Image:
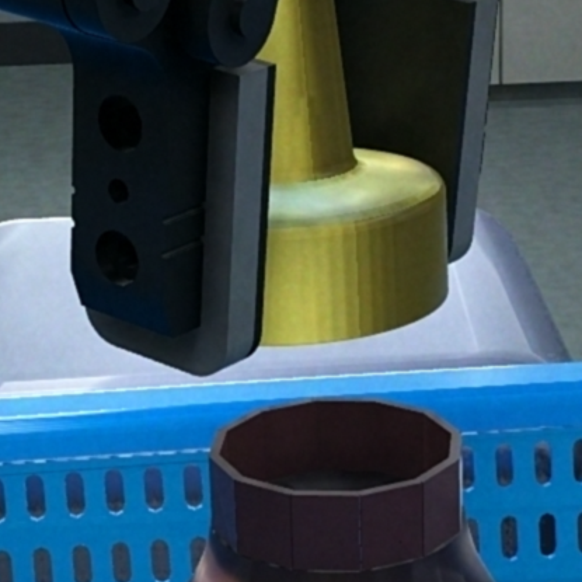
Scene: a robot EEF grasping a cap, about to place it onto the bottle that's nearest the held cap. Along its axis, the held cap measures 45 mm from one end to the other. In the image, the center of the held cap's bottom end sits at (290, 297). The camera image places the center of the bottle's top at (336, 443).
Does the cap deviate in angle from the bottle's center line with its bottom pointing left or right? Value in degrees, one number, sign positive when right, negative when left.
1
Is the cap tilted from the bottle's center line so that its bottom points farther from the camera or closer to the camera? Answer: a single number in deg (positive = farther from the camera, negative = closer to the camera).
-2
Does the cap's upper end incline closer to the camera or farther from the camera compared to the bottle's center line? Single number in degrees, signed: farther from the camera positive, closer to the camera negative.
2
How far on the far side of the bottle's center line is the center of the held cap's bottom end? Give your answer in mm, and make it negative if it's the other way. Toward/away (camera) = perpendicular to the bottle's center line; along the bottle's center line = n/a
-8.0
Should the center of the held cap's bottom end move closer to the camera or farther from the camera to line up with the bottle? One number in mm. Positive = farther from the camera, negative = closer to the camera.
8.0
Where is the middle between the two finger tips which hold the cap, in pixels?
(288, 256)
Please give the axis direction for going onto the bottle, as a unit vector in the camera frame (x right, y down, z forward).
[0.03, 0.93, 0.37]
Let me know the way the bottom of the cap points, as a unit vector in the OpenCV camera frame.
[0.05, 0.94, 0.33]
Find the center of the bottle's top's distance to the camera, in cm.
30.8 cm
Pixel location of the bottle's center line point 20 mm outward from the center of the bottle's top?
(332, 302)
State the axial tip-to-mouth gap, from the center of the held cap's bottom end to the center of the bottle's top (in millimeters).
23.7 mm
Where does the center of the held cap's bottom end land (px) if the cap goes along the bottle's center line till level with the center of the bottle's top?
(296, 468)
